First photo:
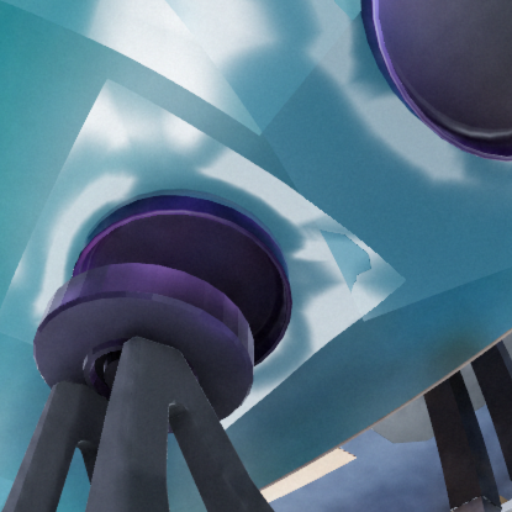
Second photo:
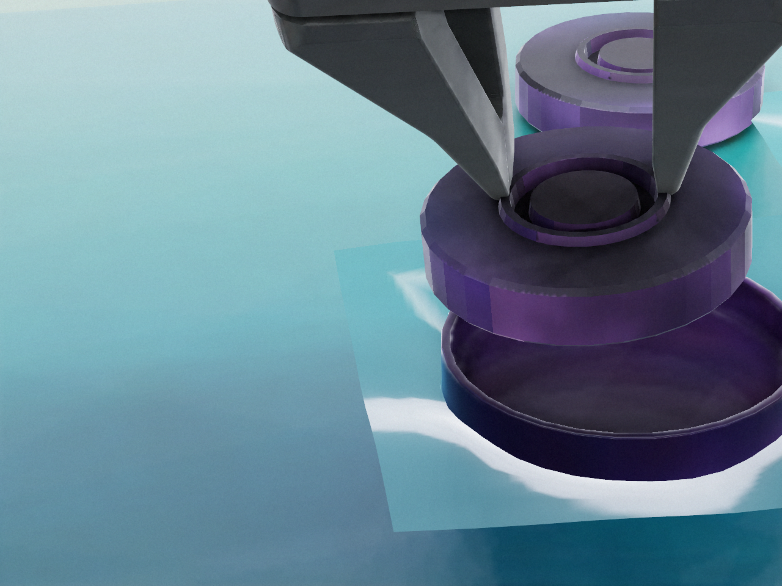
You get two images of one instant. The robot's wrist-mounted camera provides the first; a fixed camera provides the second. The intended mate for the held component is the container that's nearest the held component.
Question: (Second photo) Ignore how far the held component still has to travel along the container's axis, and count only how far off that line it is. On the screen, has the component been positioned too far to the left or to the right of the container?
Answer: It has been positioned too far to the left.
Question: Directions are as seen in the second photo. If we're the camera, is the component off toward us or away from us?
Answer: away from us
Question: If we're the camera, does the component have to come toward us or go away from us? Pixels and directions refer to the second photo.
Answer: toward us
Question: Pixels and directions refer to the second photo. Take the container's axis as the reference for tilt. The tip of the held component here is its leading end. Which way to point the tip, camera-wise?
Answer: Toward the camera.
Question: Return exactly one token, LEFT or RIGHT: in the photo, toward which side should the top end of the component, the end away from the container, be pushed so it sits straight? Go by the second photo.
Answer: RIGHT
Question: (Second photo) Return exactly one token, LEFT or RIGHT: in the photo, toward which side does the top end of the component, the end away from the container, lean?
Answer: LEFT
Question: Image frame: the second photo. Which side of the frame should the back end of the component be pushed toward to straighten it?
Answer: Right
